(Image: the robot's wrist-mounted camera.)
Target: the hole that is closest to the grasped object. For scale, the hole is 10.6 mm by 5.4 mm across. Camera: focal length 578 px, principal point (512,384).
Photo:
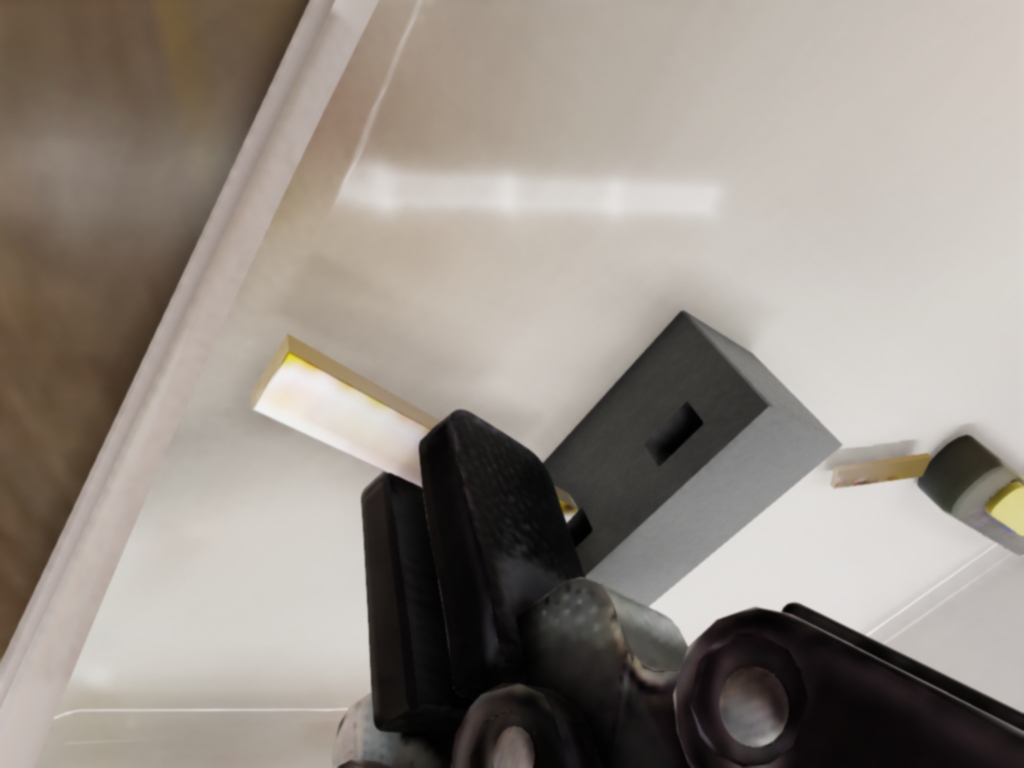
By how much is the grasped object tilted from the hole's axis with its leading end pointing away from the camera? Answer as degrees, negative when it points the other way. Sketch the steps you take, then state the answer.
If it were straight, the grasped object would be seen about 47° from end-on
It's seen about 44° from end-on
Its rear end leans 47 - 44 = 3° toward the camera, so its leading end points away from the camera
Final answer: 3

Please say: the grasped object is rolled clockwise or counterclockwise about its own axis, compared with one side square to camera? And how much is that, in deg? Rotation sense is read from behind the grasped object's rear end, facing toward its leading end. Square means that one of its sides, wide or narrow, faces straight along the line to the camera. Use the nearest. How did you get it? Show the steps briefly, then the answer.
Across its leading end, its midline runs from (540,538) to (576,503)
Square to the camera, that would run from (547,545) to (569,497)
So it's rolled about 27° clockwise
Final answer: Clockwise, 27 degrees

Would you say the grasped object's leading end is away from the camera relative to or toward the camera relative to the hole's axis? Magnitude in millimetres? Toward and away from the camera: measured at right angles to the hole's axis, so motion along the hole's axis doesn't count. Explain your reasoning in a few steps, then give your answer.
Leading end at (558,521), hole at (569,536)
Gap along the axis ≈ 4.5 mm
Pushed straight in, it lands at (575,525)
Its miss has a component of 4.3 px toward the camera
Scale that way ≈ 3.85 px/mm
Offset = 4.3 / 3.85 = 1.1 mm
Final answer: Toward, 1.1 mm

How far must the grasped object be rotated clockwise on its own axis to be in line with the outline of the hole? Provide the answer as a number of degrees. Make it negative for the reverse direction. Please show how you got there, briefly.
Across its leading end, its midline runs from (540,538) to (576,503)
Matched to the hole, that would run from (539,536) to (577,505)
So it's rolled about 8° counterclockwise
Final answer: 8

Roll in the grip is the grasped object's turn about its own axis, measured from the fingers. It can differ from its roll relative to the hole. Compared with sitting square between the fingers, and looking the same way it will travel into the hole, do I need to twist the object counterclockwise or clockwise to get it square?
clockwise

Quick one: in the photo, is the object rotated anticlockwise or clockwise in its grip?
It's rotated anticlockwise in its grip.

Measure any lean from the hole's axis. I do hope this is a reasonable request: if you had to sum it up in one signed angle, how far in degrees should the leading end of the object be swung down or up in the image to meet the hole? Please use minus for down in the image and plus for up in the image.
+9°

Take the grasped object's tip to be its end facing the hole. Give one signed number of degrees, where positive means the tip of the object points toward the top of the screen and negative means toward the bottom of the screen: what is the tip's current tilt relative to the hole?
-9
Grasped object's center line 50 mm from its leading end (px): (315,399)
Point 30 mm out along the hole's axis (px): (432,507)
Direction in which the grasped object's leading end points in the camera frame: [0.67, 0.45, 0.58]
